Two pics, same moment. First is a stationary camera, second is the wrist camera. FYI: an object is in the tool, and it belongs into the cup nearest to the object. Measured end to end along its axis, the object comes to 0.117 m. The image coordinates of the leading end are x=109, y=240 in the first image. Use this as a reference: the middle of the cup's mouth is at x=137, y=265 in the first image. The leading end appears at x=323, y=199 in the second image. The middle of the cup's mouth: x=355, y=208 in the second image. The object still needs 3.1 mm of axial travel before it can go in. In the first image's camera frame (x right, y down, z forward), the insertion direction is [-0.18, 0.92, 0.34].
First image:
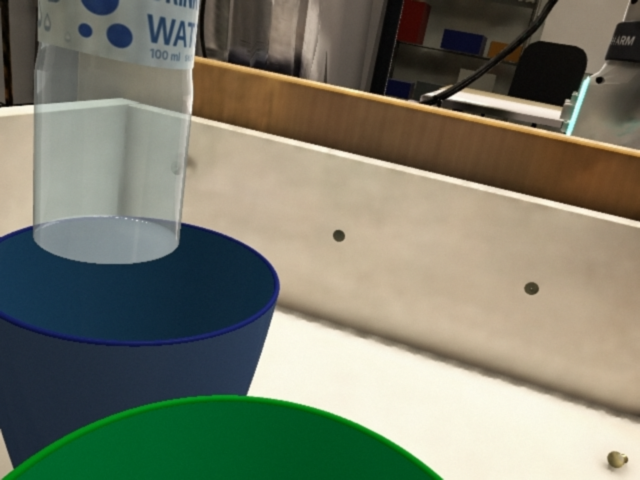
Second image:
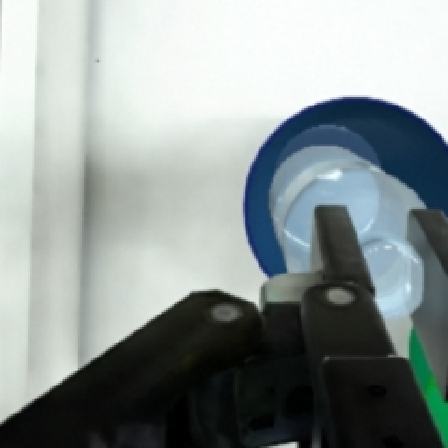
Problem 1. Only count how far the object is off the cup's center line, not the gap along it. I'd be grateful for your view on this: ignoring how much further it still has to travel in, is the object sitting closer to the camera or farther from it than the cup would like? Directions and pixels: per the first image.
farther
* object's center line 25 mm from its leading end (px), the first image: x=113, y=152
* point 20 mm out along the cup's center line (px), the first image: x=142, y=195
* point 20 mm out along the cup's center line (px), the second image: x=365, y=219
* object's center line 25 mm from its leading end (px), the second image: x=332, y=210
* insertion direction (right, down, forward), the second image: [0.04, -0.01, 1.00]
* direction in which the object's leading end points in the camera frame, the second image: [0.05, 0.00, 1.00]
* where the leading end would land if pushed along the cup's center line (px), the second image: x=322, y=197
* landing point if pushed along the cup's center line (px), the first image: x=108, y=250

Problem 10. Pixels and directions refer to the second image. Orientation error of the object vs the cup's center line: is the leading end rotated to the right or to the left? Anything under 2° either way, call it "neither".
neither

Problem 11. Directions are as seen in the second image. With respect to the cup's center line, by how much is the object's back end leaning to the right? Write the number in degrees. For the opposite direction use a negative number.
-0.5
